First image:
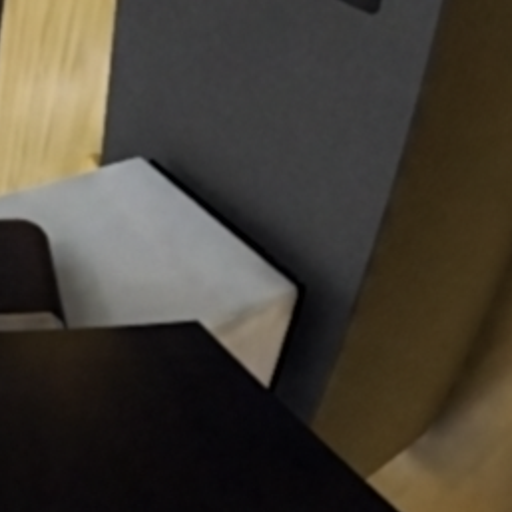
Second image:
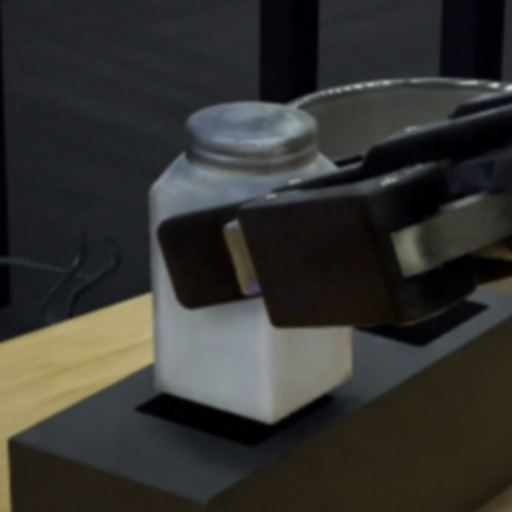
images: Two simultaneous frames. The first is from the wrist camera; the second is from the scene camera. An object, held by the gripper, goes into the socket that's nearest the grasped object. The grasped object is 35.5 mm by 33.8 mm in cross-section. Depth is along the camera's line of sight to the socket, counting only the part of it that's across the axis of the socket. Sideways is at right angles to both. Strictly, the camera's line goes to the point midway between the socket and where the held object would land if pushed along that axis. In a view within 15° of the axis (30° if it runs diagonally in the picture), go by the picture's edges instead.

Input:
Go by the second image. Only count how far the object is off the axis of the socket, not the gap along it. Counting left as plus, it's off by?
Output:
-4.4 mm
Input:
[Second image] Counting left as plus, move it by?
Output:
4.4 mm
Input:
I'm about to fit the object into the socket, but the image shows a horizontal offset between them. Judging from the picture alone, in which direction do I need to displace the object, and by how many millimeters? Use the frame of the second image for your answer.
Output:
Left, 4.4 mm.
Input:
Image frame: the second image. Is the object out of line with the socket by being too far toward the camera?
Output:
No
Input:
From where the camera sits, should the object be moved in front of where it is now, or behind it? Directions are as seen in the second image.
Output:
in front
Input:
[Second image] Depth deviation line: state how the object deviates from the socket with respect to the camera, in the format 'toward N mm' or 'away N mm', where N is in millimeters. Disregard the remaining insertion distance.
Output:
away 1.4 mm
